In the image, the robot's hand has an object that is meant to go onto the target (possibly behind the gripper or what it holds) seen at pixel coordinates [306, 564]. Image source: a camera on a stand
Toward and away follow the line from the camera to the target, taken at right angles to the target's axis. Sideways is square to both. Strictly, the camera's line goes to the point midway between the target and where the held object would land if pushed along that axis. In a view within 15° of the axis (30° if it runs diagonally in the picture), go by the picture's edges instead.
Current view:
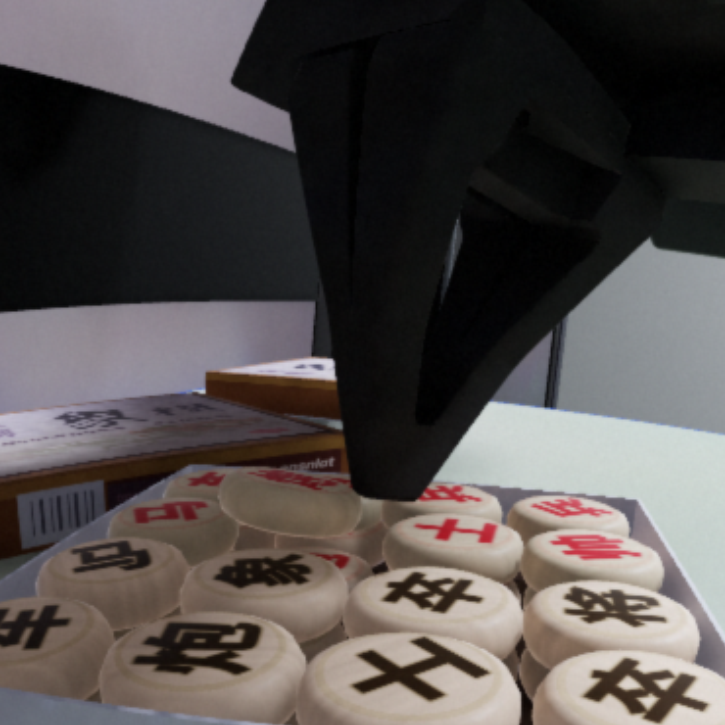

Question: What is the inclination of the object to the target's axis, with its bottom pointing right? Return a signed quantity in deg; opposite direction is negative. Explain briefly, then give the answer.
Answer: Bottom at (286, 522)
10 mm back along its center line: (296, 468)
If it were straight, that would be at (287, 468)
The difference has a component of 9.0 px right
At about 5.47 px/mm, that's 9.0 / 5.47 = 1.6 mm
Its top leans asin(1.6 / 10) = 9° that way, so its bottom points left
Answer: -9

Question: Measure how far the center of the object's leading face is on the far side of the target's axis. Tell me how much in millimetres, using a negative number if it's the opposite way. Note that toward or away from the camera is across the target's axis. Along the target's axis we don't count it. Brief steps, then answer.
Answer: Bottom at (286, 522), target at (306, 564)
Gap along the axis ≈ 8.8 mm
Pushed straight on, it lands at (287, 568)
Its miss has a component of 3.5 px to the near side
Scale that way ≈ 1.84 px/mm
Offset = 3.5 / 1.84 = 1.9 mm
Answer: -1.9

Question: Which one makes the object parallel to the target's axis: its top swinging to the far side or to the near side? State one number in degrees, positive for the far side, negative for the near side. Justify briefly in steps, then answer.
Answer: If it were straight, the object would be seen about 73° from end-on
It's seen about 78° from end-on
Its top leans 78 - 73 = 5° to the far side, so its bottom points to the near side
Answer: -5

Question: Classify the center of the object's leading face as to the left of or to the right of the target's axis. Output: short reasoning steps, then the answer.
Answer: Bottom at (286, 522), target at (306, 564)
Gap along the axis ≈ 8.8 mm
Pushed straight on, it lands at (287, 568)
Its miss has a component of 19.6 px left
Scale that way ≈ 5.23 px/mm
Offset = 19.6 / 5.23 = 3.7 mm
Answer: left

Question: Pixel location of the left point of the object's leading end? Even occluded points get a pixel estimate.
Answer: (219, 511)

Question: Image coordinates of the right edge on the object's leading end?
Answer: (353, 533)

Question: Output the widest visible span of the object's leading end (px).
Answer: 135

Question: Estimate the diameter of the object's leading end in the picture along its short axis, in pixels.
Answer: 28

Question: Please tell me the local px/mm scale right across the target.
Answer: 5.2

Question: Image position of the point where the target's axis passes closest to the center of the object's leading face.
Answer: (306, 519)
